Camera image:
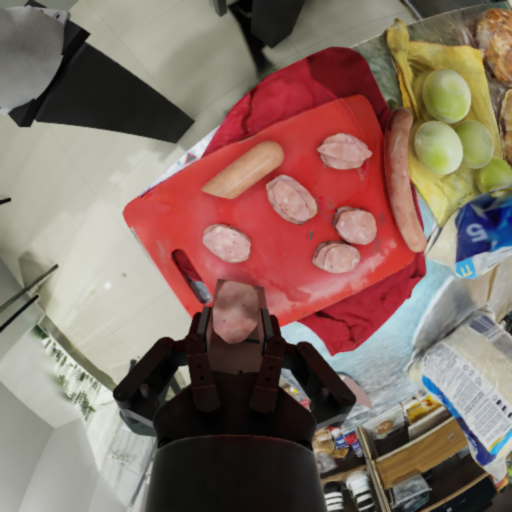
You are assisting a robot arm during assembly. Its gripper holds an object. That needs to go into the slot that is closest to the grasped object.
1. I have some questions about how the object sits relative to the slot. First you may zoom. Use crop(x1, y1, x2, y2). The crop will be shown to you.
crop(170, 280, 310, 420)
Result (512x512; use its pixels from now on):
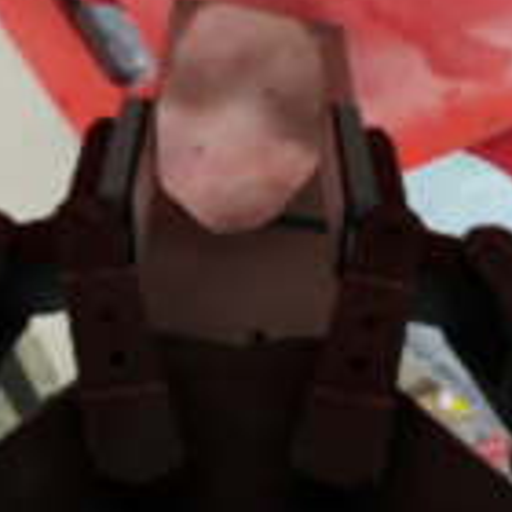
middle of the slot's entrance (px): [257, 216]
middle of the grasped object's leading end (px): [246, 228]
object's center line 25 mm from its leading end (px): [242, 148]
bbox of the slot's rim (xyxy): [174, 197, 338, 234]
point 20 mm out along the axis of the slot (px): [273, 156]
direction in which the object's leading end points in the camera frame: [0.00, 0.93, 0.38]
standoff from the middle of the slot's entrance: 4 mm
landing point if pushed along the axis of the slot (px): [242, 240]
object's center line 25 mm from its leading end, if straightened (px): [266, 149]
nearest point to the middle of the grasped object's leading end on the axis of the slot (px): [260, 204]
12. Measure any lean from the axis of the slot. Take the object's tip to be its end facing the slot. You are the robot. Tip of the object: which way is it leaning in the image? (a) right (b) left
a
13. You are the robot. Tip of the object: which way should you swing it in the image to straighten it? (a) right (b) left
b
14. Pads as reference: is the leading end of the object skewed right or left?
right
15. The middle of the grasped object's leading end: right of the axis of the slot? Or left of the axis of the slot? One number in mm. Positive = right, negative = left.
-2
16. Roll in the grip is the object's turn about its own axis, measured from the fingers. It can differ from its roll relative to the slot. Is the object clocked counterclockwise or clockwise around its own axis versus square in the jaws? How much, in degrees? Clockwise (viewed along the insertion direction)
19 degrees counterclockwise
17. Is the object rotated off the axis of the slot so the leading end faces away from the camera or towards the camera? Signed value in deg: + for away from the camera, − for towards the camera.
3
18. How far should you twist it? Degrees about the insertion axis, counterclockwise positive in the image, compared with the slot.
-20
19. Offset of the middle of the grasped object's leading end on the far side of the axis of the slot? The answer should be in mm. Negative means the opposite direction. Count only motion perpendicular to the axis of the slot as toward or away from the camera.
-10
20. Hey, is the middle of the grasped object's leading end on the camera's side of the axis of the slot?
yes
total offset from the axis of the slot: 11 mm
